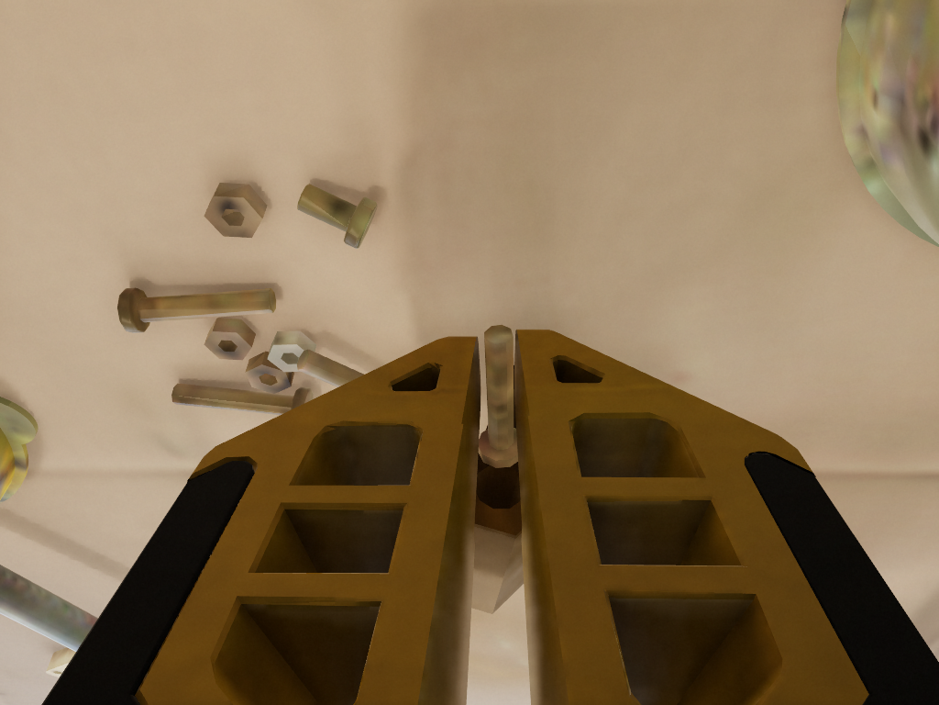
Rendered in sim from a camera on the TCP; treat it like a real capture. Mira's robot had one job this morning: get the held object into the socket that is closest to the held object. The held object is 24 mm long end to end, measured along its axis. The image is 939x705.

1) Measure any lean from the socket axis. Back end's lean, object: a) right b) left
b

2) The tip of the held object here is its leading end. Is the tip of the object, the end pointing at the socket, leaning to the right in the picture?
Yes

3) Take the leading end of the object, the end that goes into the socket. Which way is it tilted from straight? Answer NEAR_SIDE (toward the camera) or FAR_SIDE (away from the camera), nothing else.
NEAR_SIDE

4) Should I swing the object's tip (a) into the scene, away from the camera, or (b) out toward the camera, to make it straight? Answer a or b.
a

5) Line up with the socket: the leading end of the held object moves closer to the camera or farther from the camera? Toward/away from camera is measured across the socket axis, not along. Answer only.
Closer

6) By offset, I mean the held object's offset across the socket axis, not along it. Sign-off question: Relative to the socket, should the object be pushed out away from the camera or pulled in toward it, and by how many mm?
In toward the camera, 4.3 mm

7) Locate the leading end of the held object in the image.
[501, 450]

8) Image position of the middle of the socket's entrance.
[499, 486]

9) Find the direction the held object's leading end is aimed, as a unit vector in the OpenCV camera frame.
[0.04, 0.74, 0.67]

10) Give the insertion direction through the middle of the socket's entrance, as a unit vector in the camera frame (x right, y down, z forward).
[-0.10, 0.66, 0.75]

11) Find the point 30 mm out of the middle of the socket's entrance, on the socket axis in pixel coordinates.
[532, 352]

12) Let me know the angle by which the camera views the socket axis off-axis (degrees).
32 deg

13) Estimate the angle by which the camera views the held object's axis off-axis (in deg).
40 deg

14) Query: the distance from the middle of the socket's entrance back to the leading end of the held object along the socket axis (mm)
2.8 mm

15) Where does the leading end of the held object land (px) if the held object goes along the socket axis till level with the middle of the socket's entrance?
[498, 460]

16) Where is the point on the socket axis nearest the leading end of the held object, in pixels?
[502, 476]
